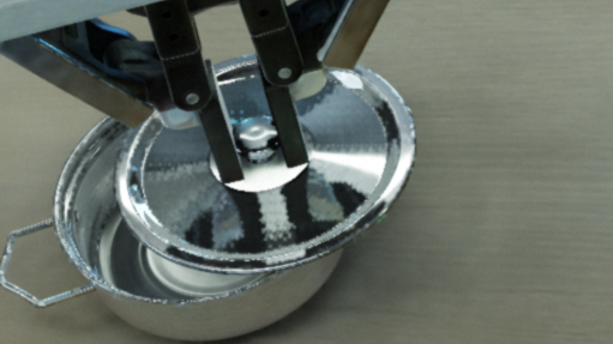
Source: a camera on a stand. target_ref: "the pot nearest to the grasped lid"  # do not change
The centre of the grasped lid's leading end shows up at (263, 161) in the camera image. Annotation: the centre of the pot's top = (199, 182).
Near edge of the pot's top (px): (232, 295)
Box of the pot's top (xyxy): [52, 72, 351, 304]
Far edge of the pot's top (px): (170, 81)
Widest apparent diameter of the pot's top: 306 px
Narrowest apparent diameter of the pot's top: 220 px
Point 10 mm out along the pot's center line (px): (193, 162)
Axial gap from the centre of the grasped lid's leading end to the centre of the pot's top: 1.8 mm
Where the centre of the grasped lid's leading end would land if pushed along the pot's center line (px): (264, 164)
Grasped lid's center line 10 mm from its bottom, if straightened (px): (257, 140)
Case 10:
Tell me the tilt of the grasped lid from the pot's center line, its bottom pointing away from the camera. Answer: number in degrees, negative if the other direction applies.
-1
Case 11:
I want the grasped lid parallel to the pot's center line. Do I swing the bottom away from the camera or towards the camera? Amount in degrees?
Away, 1°
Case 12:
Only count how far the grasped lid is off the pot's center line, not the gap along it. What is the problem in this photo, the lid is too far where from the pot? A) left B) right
B
